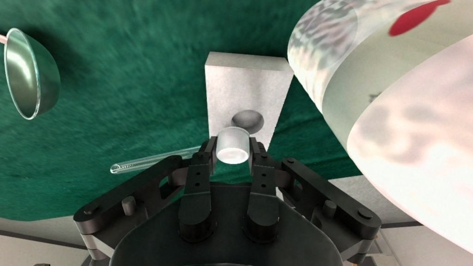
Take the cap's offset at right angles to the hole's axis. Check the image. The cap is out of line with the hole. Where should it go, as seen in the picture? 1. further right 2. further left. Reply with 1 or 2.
1
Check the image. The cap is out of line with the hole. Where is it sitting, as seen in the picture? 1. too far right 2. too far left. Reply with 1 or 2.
2
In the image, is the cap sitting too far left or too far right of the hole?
Left
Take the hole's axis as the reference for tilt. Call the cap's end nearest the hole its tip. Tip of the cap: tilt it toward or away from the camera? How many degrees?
Away, 6°
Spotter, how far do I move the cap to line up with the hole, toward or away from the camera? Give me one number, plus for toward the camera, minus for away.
+5.0 mm
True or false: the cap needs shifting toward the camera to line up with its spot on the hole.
True
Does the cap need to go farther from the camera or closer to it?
Closer to the camera, by 5.0 mm.
